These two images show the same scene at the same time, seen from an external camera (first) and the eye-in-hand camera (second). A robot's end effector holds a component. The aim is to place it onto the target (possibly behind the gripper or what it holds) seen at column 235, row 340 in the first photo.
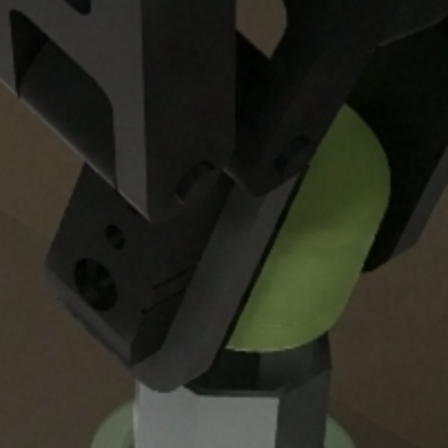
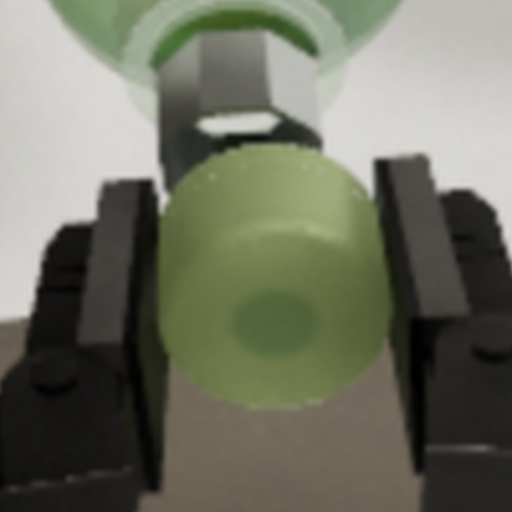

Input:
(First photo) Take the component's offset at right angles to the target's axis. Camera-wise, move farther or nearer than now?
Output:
Farther
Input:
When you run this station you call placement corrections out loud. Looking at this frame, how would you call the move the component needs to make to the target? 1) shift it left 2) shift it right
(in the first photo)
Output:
2
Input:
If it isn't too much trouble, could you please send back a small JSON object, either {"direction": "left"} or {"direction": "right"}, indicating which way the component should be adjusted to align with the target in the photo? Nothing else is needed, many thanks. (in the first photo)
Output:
{"direction": "right"}
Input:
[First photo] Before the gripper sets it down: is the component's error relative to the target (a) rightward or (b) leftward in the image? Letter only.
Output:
b
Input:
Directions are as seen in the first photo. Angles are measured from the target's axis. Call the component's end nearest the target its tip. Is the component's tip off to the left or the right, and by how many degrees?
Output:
The left, 13°
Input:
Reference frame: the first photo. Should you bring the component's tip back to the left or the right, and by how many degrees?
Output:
The right, 13°
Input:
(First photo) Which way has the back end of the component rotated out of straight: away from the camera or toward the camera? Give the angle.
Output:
Toward the camera, 11°
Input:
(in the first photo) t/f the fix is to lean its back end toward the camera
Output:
false
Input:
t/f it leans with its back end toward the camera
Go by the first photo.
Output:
true
